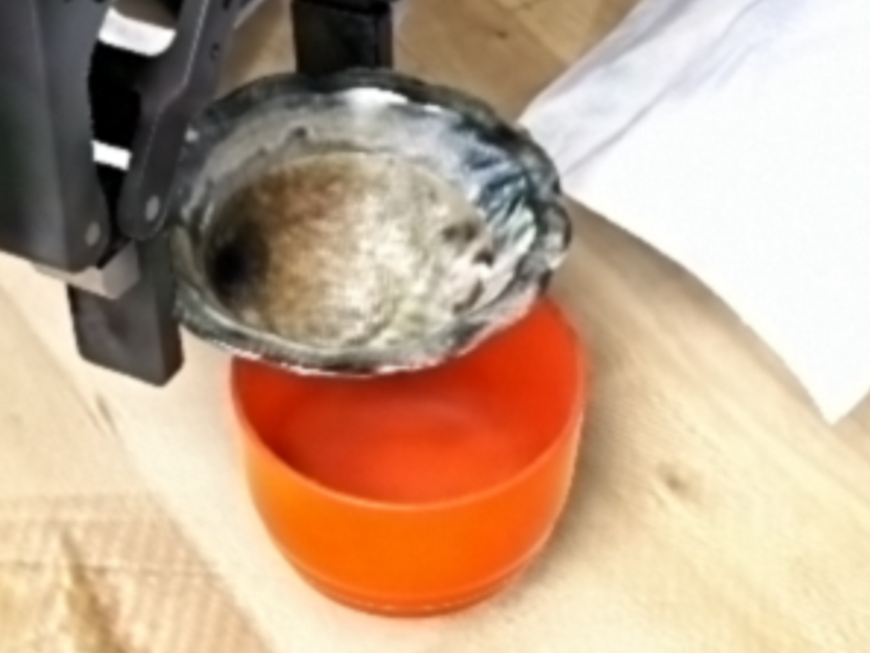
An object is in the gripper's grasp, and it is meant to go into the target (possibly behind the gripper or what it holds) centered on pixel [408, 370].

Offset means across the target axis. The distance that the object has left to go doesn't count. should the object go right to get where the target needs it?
yes

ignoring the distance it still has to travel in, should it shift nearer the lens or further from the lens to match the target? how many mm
nearer the lens, 17.4 mm
